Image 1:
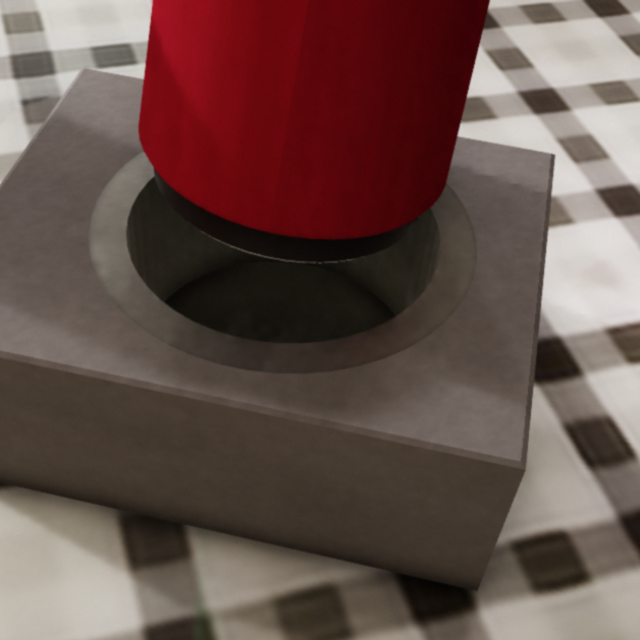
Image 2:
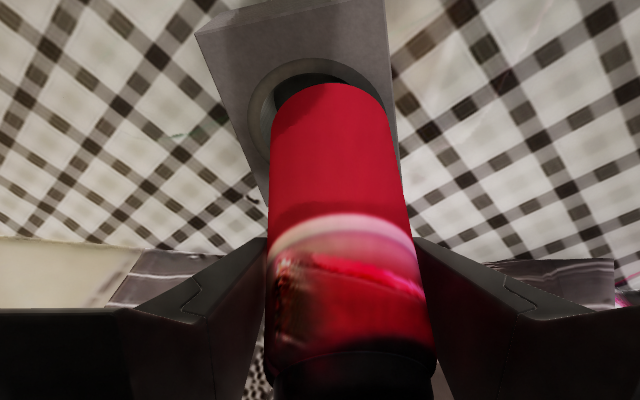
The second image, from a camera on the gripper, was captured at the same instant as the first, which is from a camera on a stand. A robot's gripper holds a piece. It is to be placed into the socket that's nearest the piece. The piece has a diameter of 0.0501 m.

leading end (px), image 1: x=288, y=184
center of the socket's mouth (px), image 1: x=284, y=229
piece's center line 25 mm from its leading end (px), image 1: x=313, y=41
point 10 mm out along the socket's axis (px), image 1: x=287, y=180
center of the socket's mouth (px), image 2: x=316, y=129
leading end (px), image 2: x=329, y=129
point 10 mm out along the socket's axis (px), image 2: x=313, y=140
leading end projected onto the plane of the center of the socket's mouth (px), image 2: x=330, y=124
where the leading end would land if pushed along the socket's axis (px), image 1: x=287, y=203

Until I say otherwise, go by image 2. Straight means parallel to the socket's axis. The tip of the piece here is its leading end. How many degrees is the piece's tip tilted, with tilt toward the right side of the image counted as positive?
-8°

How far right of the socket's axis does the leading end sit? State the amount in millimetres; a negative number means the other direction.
6

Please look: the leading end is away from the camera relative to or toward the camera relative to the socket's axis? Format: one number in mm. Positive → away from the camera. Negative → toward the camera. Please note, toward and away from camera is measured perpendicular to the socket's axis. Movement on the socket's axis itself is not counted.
-4

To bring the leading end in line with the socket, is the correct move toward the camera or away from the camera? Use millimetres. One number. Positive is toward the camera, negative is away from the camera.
-4

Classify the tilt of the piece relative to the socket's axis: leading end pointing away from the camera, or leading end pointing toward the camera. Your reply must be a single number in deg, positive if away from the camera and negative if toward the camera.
-2

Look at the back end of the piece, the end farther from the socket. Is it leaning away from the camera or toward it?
Away

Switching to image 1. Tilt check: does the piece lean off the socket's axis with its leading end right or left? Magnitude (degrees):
left, 6°
